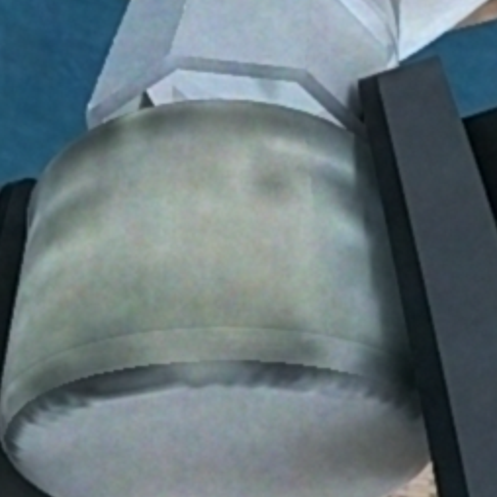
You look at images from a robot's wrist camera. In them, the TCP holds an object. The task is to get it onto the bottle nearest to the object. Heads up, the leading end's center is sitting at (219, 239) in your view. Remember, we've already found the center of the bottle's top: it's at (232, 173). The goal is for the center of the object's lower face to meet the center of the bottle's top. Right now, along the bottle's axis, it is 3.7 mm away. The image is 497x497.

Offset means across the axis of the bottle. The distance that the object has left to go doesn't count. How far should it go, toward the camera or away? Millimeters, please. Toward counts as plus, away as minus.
+4.4 mm

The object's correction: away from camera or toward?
Toward the camera.

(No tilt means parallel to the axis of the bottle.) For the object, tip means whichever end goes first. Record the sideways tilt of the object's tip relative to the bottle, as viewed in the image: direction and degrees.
Left, 8.3°

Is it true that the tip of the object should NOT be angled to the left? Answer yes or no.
yes

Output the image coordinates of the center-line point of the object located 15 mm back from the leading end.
(221, 395)

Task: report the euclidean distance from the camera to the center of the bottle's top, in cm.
7.0 cm

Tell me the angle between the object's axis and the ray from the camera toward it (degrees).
51.4

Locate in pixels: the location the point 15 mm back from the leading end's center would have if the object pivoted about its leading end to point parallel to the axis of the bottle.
(191, 394)
